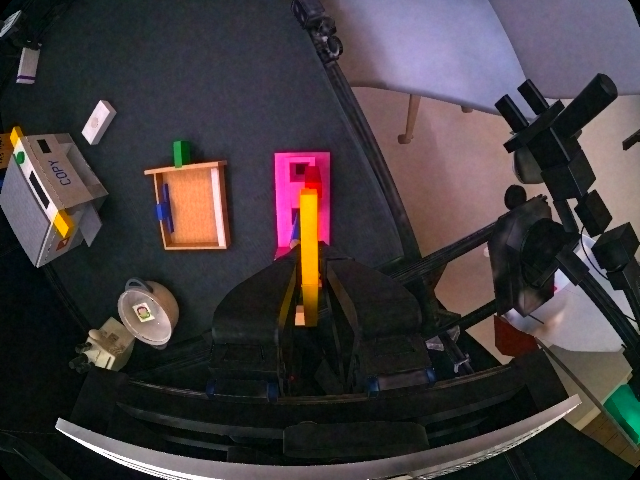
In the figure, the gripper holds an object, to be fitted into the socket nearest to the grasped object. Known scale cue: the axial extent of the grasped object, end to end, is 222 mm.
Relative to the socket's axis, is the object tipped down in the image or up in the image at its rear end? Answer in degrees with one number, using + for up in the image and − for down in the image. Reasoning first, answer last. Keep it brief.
Leading end at (311, 172)
50 mm back along its center line: (313, 187)
If it were straight, that would be at (312, 177)
The difference has a component of 10.0 px down in the image
At about 1.08 px/mm, that's 10.0 / 1.08 = 9.3 mm
Its rear end leans asin(9.3 / 50) = 11° that way, so its leading end points up in the image
Final answer: -11
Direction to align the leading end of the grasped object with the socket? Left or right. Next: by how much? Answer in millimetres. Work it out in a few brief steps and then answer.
Leading end at (311, 172), socket at (299, 172)
Gap along the axis ≈ 2.9 mm
Pushed straight in, it lands at (311, 172)
Its miss has a component of 12.1 px right
Scale that way ≈ 0.91 px/mm
Offset = 12.1 / 0.91 = 13.3 mm
Final answer: Left, 13.3 mm
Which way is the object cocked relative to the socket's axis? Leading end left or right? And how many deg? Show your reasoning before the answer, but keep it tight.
Leading end at (311, 172)
50 mm back along its center line: (313, 187)
If it were straight, that would be at (312, 177)
The difference has a component of 1.0 px right
At about 1.1 px/mm, that's 1.0 / 1.1 = 0.9 mm
Its rear end leans asin(0.9 / 50) = 1° that way, so its leading end points left
Final answer: Left, 1 degree
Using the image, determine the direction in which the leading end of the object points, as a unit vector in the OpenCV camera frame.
[-0.05, -0.49, 0.87]
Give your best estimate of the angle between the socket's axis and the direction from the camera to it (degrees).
5 degrees
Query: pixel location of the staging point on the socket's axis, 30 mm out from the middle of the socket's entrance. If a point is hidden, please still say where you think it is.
(298, 174)
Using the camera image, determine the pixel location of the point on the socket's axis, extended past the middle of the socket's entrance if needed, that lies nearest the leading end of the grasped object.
(299, 172)
